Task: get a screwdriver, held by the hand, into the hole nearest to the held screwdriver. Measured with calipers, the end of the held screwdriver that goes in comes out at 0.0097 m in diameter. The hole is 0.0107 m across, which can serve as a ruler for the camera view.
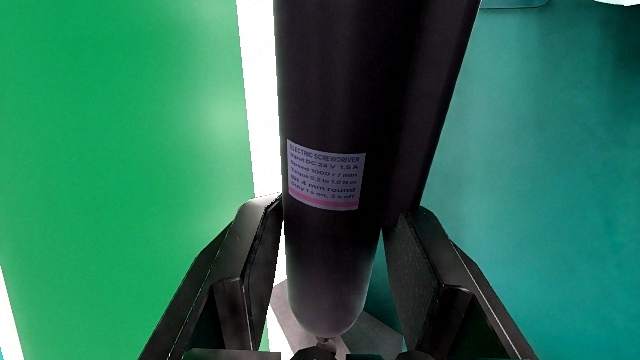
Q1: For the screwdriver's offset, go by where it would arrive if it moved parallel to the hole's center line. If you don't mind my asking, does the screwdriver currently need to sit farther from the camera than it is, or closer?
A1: closer
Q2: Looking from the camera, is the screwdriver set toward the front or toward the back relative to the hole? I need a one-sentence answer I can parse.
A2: It is set toward the back.
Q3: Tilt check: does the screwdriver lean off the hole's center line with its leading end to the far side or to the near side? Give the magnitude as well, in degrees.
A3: Near side, 1.2°
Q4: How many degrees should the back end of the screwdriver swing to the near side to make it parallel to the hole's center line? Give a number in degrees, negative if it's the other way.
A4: 1.2
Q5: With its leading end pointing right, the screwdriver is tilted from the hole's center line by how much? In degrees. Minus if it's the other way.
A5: -11.1
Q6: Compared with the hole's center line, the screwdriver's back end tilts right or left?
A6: Right
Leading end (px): (322, 334)
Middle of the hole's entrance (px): (325, 349)
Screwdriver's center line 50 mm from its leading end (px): (328, 271)
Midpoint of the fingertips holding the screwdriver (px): (332, 199)
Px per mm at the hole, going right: 2.1
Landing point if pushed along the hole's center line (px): (323, 335)
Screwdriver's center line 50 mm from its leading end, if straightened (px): (305, 280)
